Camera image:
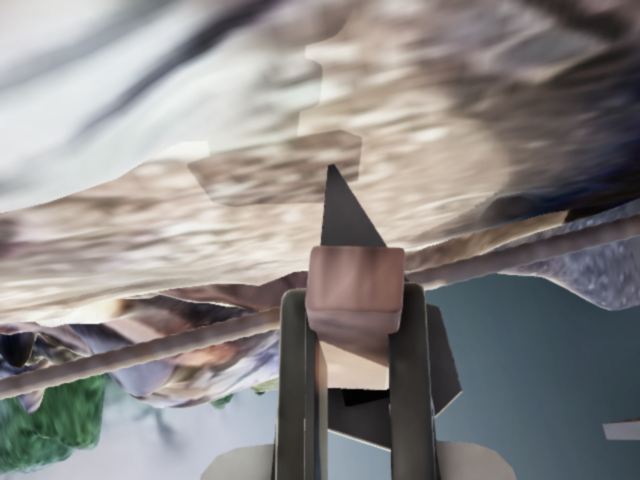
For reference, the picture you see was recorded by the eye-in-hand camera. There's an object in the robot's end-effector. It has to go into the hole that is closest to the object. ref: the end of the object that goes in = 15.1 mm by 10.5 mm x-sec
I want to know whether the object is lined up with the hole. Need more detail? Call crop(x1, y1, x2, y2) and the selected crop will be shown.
crop(230, 200, 490, 460)
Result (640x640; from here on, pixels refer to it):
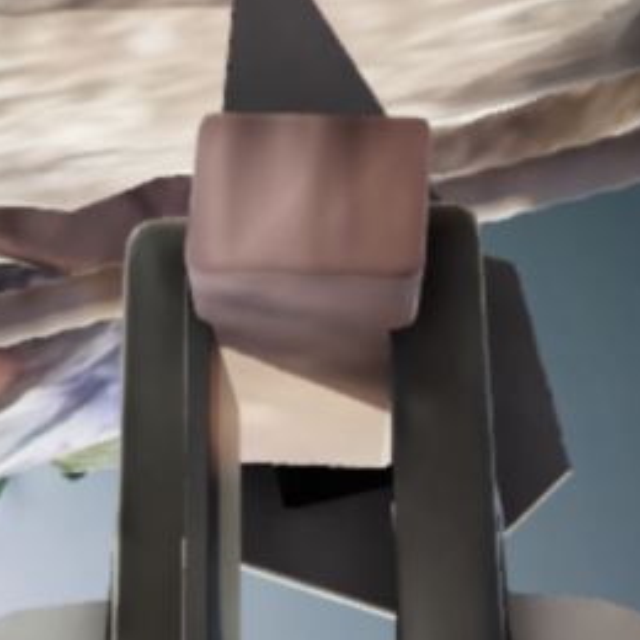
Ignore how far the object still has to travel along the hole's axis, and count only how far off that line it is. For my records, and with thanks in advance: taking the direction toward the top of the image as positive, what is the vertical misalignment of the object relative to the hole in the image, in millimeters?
-0.6 mm
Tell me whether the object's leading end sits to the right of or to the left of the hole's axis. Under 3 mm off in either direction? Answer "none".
left
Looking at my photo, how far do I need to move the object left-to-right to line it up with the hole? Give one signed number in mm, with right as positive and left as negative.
+4.8 mm
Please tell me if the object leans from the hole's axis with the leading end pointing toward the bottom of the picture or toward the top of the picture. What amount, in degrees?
down, 8.0°
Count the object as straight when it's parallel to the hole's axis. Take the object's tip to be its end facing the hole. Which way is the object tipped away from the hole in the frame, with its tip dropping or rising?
dropping
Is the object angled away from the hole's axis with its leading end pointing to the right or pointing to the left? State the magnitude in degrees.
left, 0.3°
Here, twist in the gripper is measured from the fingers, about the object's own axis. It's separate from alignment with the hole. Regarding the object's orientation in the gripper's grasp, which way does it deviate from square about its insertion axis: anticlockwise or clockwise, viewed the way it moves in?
Clockwise
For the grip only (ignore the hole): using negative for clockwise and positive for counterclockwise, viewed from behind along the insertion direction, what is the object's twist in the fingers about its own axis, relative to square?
-3.9°
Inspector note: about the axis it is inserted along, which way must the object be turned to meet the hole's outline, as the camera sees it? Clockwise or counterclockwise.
counterclockwise
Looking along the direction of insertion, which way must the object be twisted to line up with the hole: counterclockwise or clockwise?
counterclockwise
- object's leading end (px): [309, 410]
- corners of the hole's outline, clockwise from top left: [242, 349], [449, 303], [490, 464], [277, 511]
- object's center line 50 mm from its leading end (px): [298, 208]
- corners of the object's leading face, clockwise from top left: [230, 350], [395, 358], [391, 472], [223, 463]
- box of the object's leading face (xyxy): [223, 350, 395, 472]
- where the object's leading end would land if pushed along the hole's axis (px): [310, 413]
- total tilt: 8.0°
